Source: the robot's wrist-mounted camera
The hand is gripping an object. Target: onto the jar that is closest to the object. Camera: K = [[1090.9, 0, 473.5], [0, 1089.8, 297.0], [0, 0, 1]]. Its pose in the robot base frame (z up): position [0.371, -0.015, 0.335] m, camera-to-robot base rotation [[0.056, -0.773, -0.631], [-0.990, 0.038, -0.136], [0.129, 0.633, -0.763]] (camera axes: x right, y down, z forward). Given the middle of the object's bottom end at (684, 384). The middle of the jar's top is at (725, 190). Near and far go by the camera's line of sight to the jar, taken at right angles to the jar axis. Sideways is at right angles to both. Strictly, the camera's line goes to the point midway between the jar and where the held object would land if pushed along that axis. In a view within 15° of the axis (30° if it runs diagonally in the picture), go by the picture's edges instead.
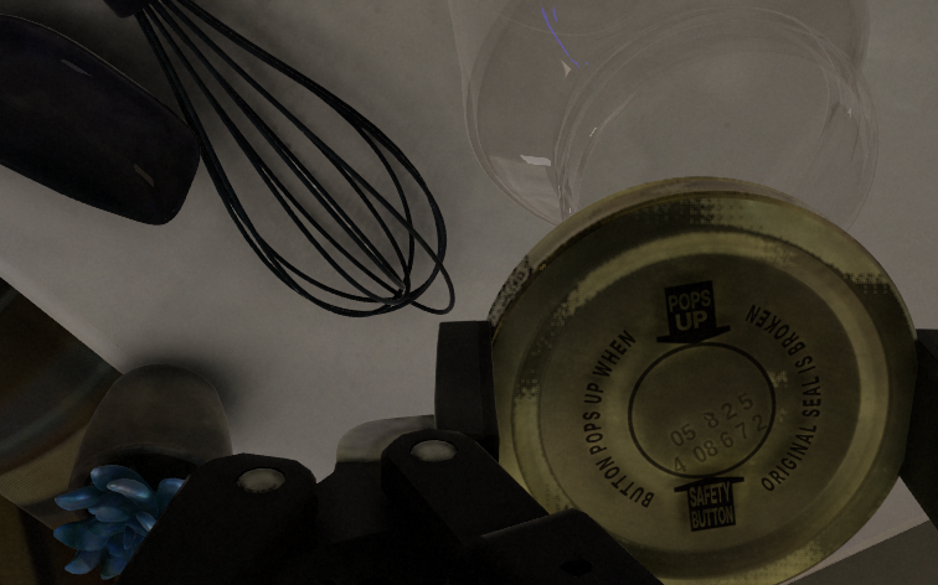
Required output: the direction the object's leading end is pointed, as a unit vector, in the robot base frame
[-0.36, -0.11, -0.92]

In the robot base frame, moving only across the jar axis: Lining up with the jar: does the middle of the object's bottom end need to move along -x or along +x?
+x

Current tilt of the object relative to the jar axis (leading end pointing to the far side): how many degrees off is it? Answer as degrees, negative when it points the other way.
22

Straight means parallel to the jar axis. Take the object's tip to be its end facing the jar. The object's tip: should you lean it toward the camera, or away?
toward

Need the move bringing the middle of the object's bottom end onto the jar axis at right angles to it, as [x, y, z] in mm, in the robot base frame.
[4.2, -20.6, 0.0]

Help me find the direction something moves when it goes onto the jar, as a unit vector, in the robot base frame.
[0.00, 0.00, -1.00]
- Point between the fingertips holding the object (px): (680, 364)
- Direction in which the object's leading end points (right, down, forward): [-0.03, -0.31, 0.95]
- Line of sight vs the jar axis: 39 deg
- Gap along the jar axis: 46.6 mm
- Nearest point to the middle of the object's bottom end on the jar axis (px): (817, 357)
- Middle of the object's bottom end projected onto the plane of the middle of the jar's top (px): (616, 211)
